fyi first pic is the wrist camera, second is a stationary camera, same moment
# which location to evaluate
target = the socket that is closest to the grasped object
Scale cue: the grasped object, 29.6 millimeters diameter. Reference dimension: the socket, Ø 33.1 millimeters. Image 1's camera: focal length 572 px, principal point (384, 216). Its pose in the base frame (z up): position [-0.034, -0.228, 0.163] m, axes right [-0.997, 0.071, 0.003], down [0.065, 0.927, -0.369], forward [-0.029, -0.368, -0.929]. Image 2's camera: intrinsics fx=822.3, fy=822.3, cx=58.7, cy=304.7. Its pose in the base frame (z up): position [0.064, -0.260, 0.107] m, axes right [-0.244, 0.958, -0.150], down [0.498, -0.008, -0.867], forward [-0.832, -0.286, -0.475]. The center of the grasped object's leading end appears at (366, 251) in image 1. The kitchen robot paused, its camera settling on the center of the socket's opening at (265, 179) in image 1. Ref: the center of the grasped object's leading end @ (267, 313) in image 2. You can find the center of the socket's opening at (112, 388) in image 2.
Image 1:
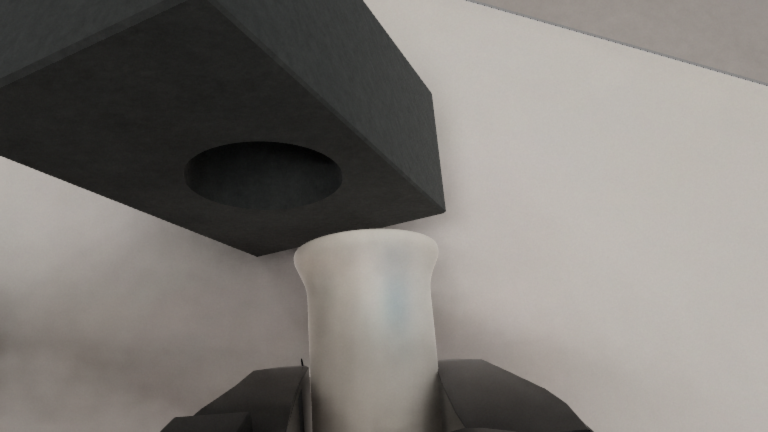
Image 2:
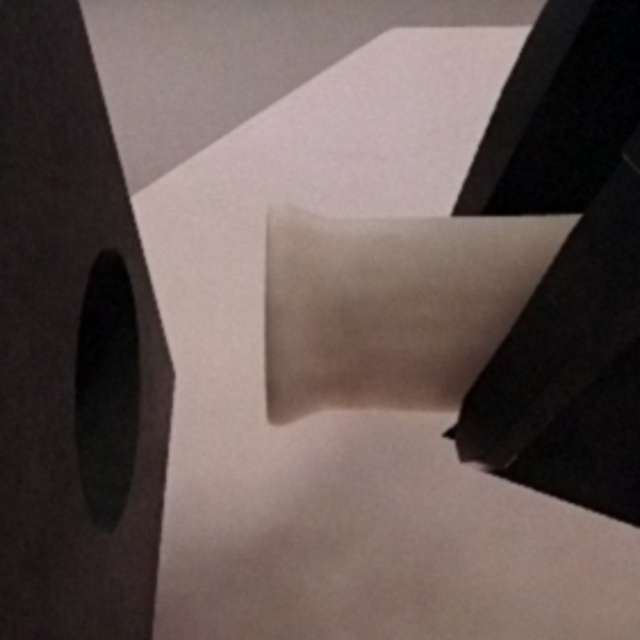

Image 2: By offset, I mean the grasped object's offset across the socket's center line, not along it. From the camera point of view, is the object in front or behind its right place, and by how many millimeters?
Behind, 18.4 mm
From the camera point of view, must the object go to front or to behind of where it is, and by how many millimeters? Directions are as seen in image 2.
To front, 18.4 mm
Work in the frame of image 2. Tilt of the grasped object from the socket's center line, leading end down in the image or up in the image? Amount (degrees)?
Up, 1°
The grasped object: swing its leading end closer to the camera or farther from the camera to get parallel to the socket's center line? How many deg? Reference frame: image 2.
Farther, 1°
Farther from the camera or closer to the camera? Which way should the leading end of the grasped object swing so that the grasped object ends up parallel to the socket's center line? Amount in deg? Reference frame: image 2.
Farther, 1°
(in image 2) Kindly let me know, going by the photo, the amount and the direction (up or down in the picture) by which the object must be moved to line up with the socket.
Down, 9.4 mm
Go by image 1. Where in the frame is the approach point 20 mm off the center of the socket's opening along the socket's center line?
(264, 269)
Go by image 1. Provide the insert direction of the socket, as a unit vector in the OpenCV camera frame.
[-0.07, -0.93, 0.37]
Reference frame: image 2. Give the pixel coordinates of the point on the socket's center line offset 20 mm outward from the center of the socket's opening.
(291, 392)
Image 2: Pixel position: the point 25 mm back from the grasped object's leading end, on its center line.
(475, 315)
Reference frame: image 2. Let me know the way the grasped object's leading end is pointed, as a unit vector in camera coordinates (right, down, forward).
[-0.96, -0.01, 0.27]
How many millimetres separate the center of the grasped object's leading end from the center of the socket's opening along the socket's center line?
16.8 mm
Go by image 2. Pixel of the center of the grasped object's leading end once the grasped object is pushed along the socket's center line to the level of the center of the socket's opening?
(142, 314)
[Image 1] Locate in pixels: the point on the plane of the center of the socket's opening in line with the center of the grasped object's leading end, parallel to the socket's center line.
(361, 177)
